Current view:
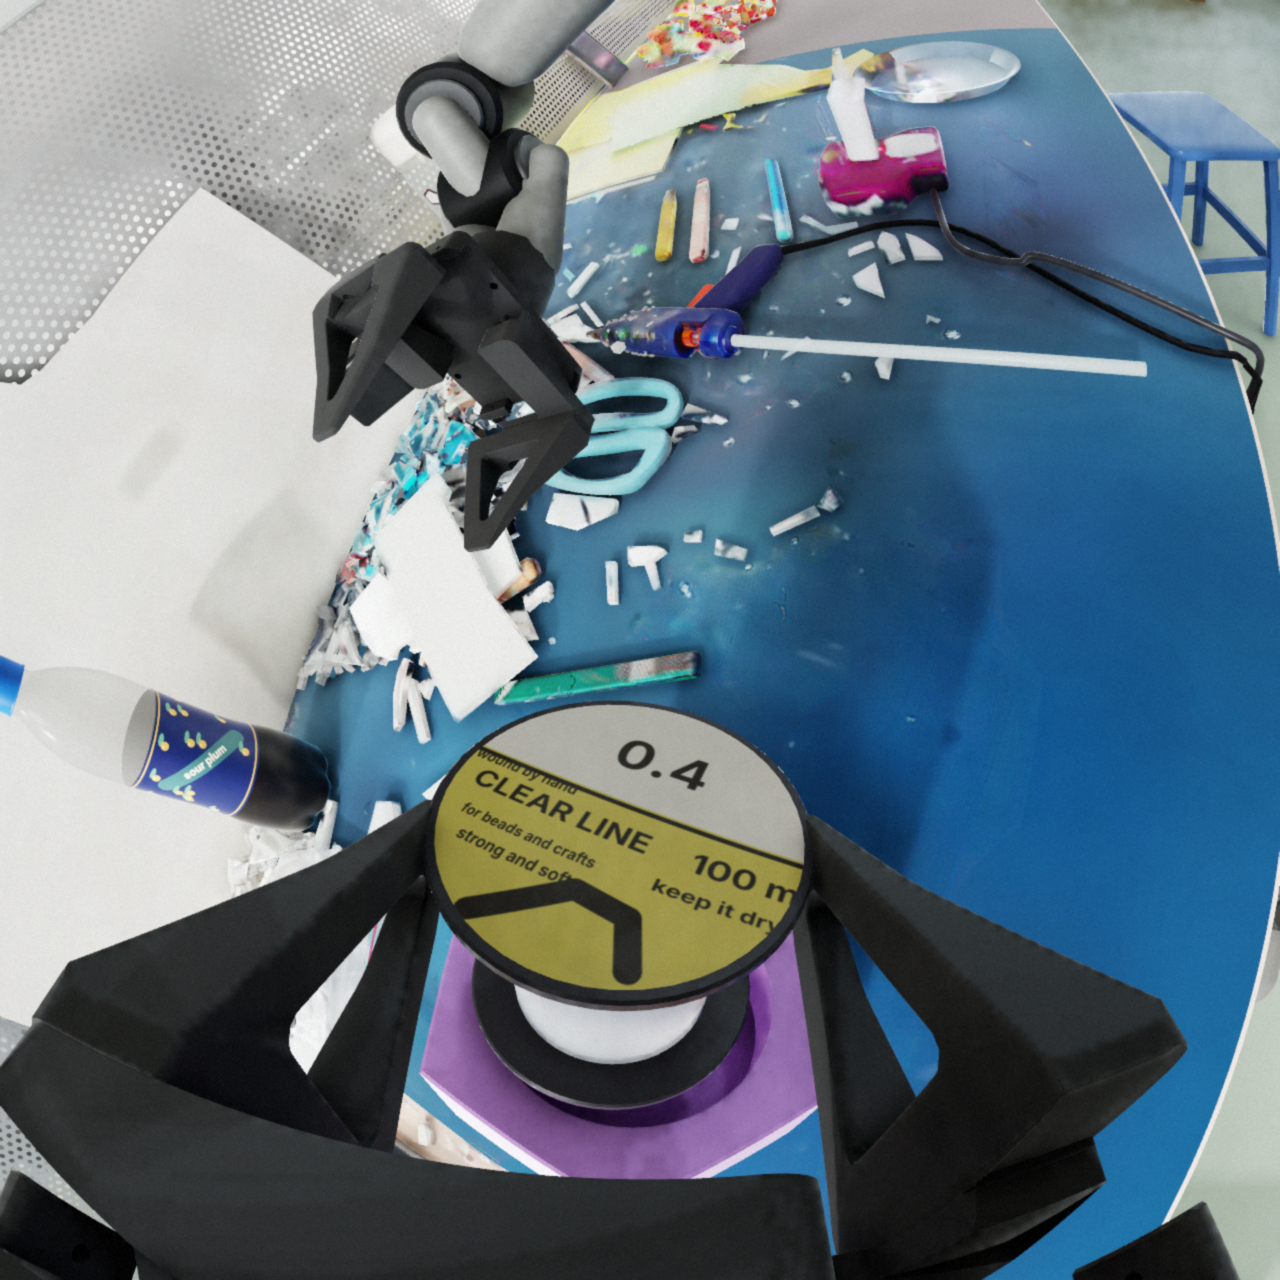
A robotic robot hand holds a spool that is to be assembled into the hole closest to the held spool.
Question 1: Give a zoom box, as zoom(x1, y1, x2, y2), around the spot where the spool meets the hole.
zoom(410, 770, 920, 1280)
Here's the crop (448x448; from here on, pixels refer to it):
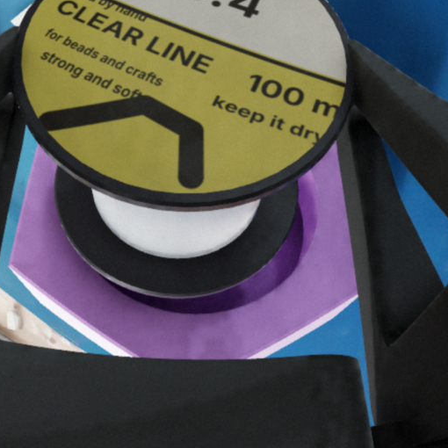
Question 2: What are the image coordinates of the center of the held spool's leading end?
(176, 185)
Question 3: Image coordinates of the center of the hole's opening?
(194, 196)
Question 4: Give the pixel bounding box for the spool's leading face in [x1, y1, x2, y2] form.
[56, 91, 296, 298]
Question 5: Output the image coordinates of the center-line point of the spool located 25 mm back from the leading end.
(179, 143)
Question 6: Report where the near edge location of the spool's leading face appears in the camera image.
(170, 298)
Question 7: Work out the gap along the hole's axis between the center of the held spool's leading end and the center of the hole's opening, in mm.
7.5 mm
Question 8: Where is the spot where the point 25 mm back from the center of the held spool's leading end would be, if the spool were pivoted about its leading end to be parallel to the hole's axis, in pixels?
(177, 144)
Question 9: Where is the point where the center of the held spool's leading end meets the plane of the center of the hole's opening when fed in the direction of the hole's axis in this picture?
(176, 196)
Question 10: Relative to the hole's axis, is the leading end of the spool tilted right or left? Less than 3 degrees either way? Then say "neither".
neither
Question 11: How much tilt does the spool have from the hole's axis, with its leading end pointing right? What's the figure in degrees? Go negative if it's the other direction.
-1
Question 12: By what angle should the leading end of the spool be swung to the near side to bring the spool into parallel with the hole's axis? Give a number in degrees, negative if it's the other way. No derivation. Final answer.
-1
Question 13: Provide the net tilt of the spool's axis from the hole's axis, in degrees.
1 degree
